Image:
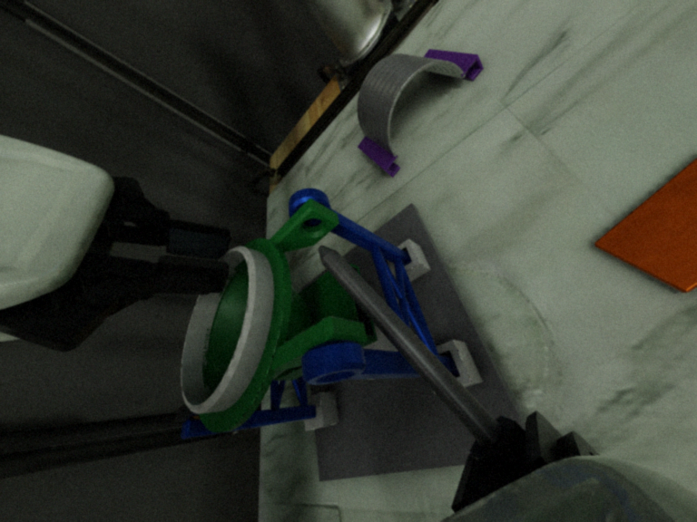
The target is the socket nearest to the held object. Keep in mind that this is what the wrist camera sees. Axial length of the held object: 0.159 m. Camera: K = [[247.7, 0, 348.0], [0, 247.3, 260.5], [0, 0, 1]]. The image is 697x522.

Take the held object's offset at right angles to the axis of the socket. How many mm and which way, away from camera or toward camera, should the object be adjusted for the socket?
5.1 mm toward the camera.
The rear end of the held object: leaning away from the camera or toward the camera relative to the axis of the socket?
Away
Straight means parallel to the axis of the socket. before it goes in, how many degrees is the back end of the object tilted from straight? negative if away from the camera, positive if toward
-5.4°
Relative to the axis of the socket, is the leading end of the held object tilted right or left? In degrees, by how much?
Left, 28.3°
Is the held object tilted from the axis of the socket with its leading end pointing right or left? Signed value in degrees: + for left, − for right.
+28.3
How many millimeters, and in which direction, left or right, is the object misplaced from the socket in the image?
2.4 mm, right
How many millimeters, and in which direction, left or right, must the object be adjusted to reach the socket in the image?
2.4 mm, left
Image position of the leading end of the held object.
[320, 247]
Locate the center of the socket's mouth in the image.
[313, 228]
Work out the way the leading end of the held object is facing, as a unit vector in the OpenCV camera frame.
[-0.64, -0.68, 0.37]
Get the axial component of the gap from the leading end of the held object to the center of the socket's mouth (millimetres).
12.1 mm
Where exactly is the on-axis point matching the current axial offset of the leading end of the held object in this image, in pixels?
[315, 242]
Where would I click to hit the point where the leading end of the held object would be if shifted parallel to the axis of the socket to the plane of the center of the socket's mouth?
[318, 233]
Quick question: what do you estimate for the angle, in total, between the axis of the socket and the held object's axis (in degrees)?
28.8°
